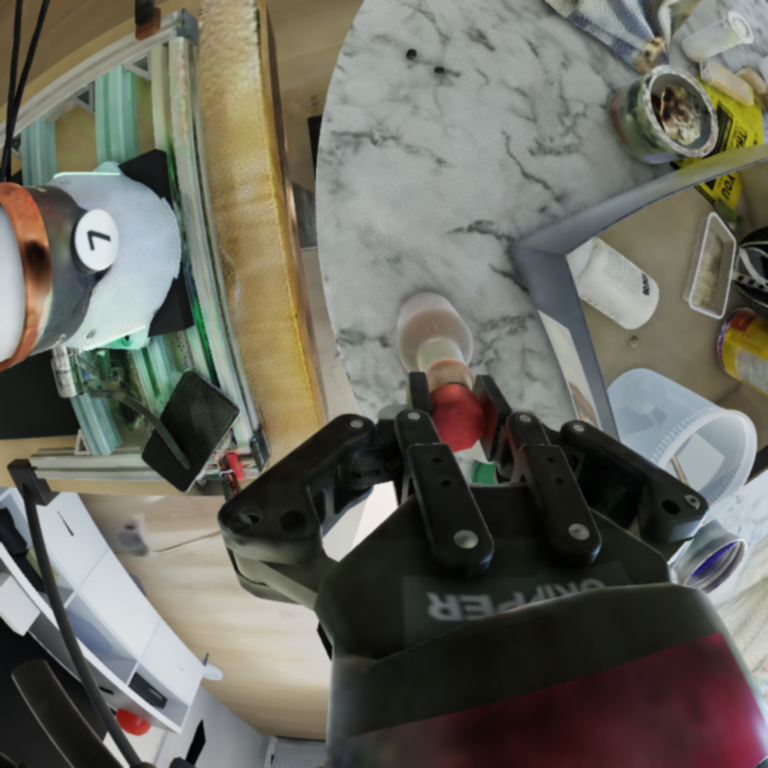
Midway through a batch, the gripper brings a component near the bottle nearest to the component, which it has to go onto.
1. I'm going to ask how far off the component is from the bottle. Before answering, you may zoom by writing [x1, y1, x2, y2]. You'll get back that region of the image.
[380, 360, 480, 460]
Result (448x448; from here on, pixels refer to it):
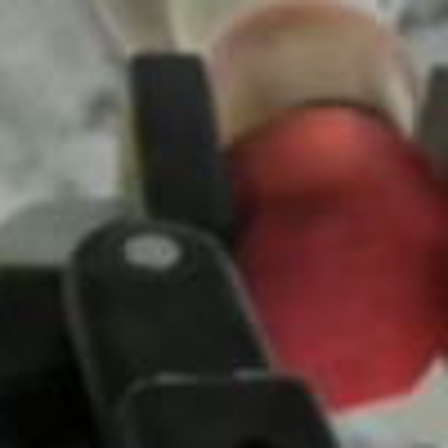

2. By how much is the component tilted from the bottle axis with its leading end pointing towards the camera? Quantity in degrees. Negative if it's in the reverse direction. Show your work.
Leading end at [314, 223]
10 mm back along its center line: [329, 278]
If it were straight, that would be at [326, 270]
The difference has a component of 9.0 px further from the camera
At about 9.86 px/mm, that's 9.0 / 9.86 = 0.9 mm
Its tail end leans asin(0.9 / 10) = 5° that way, so its leading end points nearer to the camera
Final answer: 5
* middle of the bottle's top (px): [326, 183]
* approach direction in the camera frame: [0.04, -0.36, 0.93]
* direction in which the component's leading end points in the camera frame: [0.01, -0.44, 0.90]
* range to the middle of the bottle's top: 17.3 cm
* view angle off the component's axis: 31°
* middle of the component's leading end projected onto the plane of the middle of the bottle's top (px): [305, 190]
